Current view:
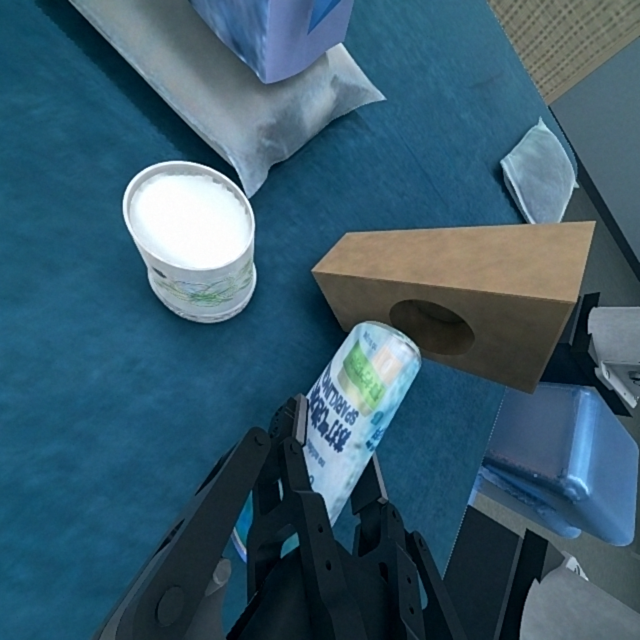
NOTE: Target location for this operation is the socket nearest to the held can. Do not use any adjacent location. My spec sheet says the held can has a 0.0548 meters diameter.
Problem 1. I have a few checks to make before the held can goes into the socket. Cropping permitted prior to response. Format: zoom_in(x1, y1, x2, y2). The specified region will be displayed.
zoom_in(250, 180, 560, 490)
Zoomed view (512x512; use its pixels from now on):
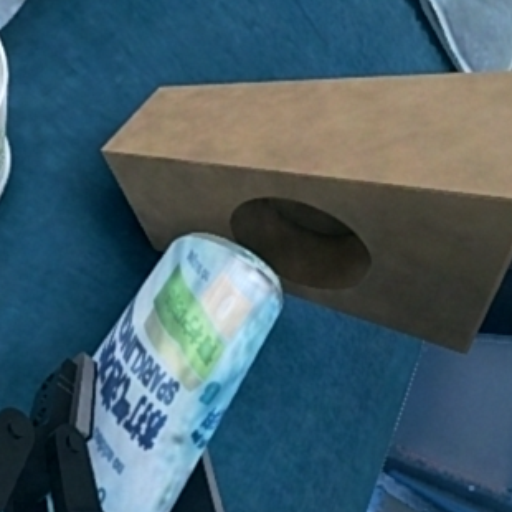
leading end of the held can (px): (230, 265)
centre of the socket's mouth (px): (292, 246)
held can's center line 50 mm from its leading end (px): (171, 358)
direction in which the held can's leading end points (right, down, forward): [0.58, -0.77, 0.28]
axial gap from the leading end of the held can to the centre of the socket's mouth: 12 mm
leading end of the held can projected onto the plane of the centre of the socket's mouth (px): (241, 246)
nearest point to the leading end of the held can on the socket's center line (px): (280, 267)
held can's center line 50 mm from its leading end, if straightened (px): (172, 356)

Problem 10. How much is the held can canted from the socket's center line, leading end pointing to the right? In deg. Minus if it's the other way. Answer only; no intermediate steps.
0

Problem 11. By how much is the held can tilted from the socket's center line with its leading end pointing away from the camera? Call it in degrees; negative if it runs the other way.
-6

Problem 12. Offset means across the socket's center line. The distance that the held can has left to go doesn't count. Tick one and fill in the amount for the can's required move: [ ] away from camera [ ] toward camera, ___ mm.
Toward camera, 19 mm

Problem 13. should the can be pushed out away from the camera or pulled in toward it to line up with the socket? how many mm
pulled in toward the camera, 19 mm
